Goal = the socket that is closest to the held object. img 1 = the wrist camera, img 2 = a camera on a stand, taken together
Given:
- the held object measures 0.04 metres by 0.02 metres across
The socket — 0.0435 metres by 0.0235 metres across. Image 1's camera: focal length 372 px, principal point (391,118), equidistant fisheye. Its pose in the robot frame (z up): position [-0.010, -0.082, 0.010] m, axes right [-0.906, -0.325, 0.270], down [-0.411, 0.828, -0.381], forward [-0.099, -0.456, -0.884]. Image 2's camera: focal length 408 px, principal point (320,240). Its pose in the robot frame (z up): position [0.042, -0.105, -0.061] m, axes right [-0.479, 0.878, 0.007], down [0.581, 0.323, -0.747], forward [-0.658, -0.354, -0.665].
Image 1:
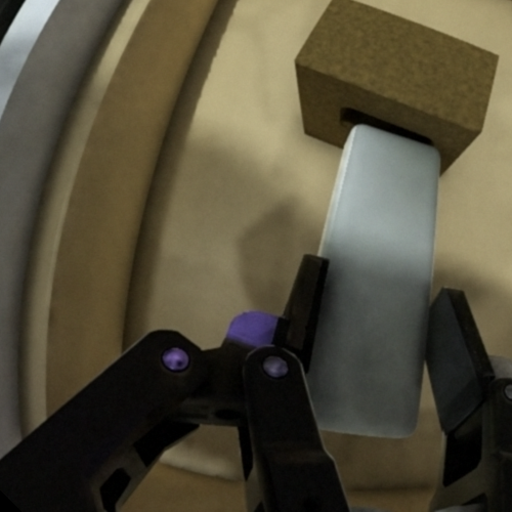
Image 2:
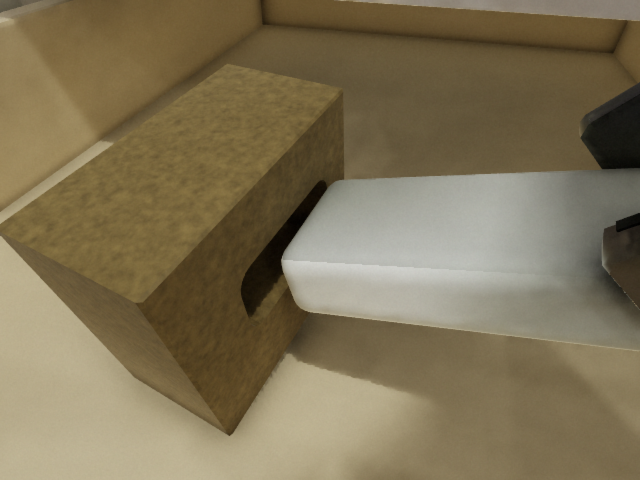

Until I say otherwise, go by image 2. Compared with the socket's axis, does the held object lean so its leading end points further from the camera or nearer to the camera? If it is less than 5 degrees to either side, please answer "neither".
further
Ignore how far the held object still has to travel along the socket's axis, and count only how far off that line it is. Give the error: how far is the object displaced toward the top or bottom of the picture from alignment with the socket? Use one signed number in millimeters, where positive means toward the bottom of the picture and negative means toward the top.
-5 mm
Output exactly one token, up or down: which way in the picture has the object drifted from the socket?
up
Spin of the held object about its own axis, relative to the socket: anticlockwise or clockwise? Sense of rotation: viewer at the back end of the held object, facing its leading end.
clockwise
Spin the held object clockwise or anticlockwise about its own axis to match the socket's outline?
anticlockwise
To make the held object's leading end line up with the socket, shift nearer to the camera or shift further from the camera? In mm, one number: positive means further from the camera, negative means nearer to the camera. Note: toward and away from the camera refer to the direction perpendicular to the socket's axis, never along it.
-2
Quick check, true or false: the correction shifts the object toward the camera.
True
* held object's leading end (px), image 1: (393,144)
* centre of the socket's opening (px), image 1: (385,133)
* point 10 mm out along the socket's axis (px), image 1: (377,153)
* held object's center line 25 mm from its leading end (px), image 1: (385,193)
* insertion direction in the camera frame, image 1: [0.33, -0.83, 0.46]
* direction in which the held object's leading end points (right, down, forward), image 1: [0.12, -0.73, 0.67]
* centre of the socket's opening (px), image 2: (291,250)
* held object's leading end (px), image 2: (312,240)
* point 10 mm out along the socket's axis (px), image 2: (323,262)
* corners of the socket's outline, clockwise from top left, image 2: (326,172), (329,228), (254,334), (236,282)
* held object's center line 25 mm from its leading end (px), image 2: (399,243)
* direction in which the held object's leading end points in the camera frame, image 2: [-0.90, -0.03, 0.44]
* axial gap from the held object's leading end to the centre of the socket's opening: 4 mm
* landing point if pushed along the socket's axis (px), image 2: (300,236)
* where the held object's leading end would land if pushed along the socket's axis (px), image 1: (396,137)
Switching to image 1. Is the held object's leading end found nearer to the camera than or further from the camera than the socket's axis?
nearer
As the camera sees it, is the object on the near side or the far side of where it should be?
the near side
